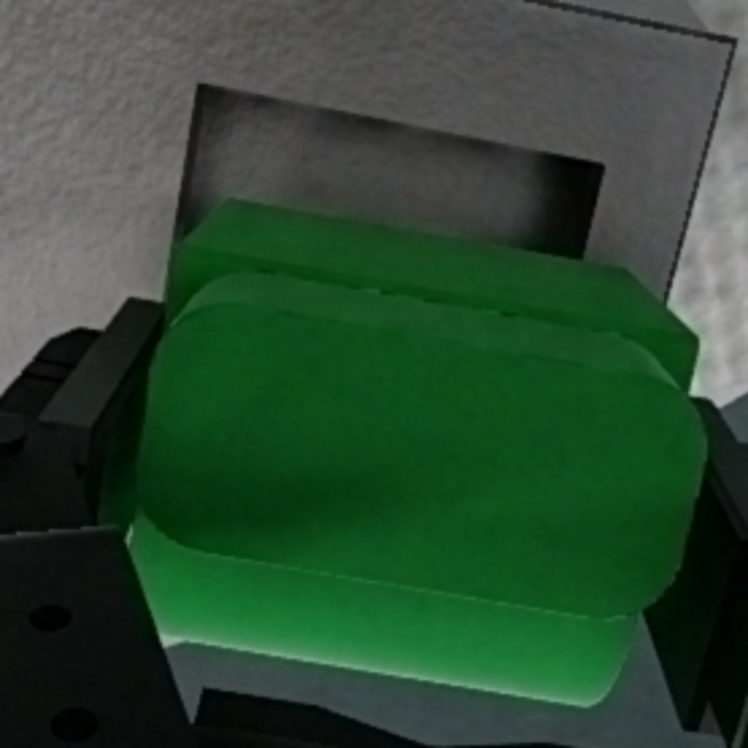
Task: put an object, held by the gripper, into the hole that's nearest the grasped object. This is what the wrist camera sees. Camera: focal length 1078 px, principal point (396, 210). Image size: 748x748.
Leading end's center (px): (394, 418)
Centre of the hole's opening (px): (365, 310)
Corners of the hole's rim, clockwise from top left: (197, 81), (606, 164), (517, 519), (138, 448)
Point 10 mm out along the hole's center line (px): (362, 332)
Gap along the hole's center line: 7.0 mm
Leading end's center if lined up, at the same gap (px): (363, 325)
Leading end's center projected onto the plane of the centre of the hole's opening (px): (394, 400)
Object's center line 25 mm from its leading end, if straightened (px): (392, 498)
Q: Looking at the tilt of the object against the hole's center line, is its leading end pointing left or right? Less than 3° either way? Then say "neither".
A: neither
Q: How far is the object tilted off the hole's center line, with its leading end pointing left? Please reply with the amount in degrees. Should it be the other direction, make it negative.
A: 0
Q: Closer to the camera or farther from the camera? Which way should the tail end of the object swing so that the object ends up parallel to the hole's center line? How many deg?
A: 4° farther
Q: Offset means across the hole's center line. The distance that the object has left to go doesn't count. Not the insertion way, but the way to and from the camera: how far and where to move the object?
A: 14.6 mm closer to the camera
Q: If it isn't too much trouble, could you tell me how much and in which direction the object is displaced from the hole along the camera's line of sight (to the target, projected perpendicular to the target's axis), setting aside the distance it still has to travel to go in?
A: 14.6 mm away from the camera
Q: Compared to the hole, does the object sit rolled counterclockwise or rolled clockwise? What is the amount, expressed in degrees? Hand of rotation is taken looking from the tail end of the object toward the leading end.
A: 1° counterclockwise
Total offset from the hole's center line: 15.5 mm
